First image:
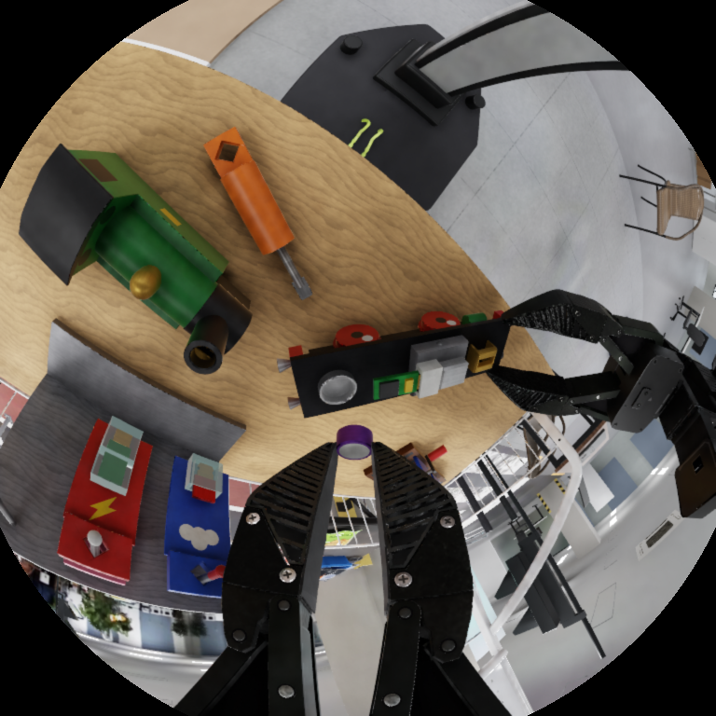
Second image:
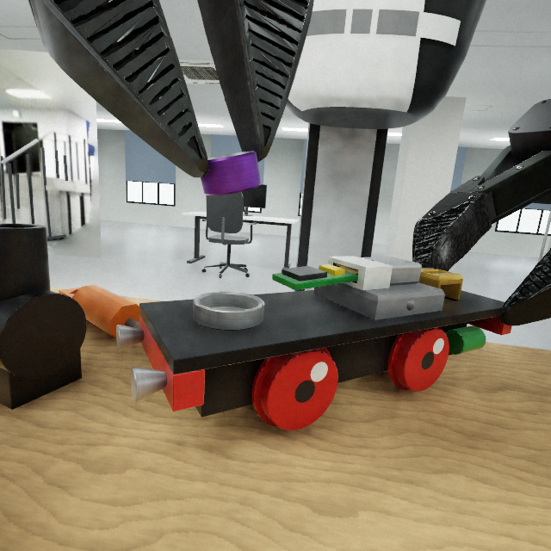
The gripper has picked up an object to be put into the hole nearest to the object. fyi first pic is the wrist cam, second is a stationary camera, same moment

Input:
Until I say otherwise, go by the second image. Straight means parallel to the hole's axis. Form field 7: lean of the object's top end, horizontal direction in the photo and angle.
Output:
Left, 14°
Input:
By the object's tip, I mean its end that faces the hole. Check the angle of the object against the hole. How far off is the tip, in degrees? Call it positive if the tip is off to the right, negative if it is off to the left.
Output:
+14°
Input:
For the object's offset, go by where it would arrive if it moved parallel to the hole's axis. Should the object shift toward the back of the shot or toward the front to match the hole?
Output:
Toward the front
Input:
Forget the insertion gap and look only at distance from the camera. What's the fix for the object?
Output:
Move it toward the camera.
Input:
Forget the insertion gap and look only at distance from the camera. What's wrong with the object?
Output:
Too far from the camera.
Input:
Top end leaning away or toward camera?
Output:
toward
